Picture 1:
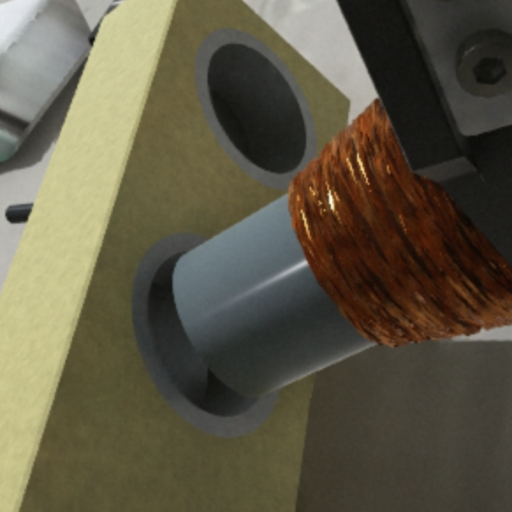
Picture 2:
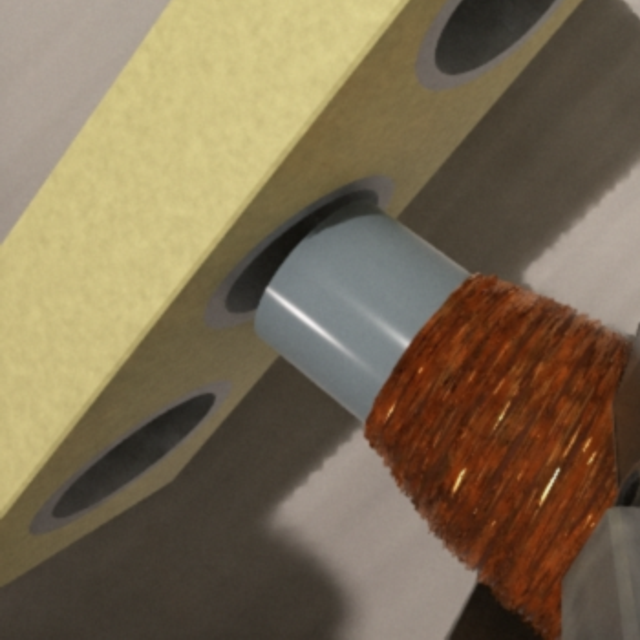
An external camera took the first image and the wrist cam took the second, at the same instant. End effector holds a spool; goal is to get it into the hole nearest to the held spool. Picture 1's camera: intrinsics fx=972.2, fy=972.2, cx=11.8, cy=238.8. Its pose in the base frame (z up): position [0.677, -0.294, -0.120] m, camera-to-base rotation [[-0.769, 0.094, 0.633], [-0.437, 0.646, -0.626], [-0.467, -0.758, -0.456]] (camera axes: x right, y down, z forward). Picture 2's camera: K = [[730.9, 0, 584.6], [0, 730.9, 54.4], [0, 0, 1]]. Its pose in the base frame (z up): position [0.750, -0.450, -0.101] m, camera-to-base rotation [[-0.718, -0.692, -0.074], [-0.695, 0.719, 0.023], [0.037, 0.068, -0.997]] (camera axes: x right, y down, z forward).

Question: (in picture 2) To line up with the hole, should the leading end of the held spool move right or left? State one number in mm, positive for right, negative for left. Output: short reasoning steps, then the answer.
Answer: Leading end at (319, 267), hole at (307, 250)
Gap along the axis ≈ 3.7 mm
Pushed straight in, it lands at (305, 250)
Its miss has a component of 1.1 px left
Scale that way ≈ 6.99 px/mm
Offset = 1.1 / 6.99 = 0.2 mm
Final answer: 0.2

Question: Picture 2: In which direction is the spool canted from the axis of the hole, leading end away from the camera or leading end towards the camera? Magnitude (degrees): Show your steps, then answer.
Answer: If it were straight, the spool would be seen about 74° from end-on
It's seen about 69° from end-on
Its back end leans 74 - 69 = 5° towards the camera, so its leading end points away from the camera
Final answer: Away, 5 degrees

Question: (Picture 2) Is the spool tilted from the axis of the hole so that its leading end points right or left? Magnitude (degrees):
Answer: Left, 12 degrees

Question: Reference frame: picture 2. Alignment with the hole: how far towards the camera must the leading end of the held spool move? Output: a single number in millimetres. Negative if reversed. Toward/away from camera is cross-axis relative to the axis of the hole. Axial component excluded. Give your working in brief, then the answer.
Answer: Picture 2: leading end at (319, 267), hole at (307, 250)
Picture 1: leading end at (225, 322), hole at (210, 331)
Let g be the gap along the axis, d the offset away from picture 2's camera, and s the offset to the right in picture 2
s ≈ -0.2 mm
In picture 2 it looks 3.3 mm out along the axis: 0.95 g + 0.3 d = 3.3
In picture 1 it looks -0.6 mm across the axis (down is positive): 0.99 d - 0.11 s = -0.6
Solving: g = 3.7 mm, d = -0.6 mm
Final answer: -0.6
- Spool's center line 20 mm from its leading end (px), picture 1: (335, 265)
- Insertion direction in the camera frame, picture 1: [-0.58, 0.33, 0.75]
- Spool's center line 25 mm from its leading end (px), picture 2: (445, 365)
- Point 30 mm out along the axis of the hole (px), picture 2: (428, 401)
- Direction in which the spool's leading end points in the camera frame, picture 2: [-0.83, -0.50, 0.24]
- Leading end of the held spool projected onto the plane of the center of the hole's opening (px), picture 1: (208, 328)

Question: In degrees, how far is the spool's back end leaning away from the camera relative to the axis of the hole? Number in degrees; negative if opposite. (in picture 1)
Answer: 11

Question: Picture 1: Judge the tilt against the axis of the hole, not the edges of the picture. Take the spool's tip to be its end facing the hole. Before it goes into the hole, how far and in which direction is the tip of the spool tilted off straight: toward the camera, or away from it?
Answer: 11° toward the camera
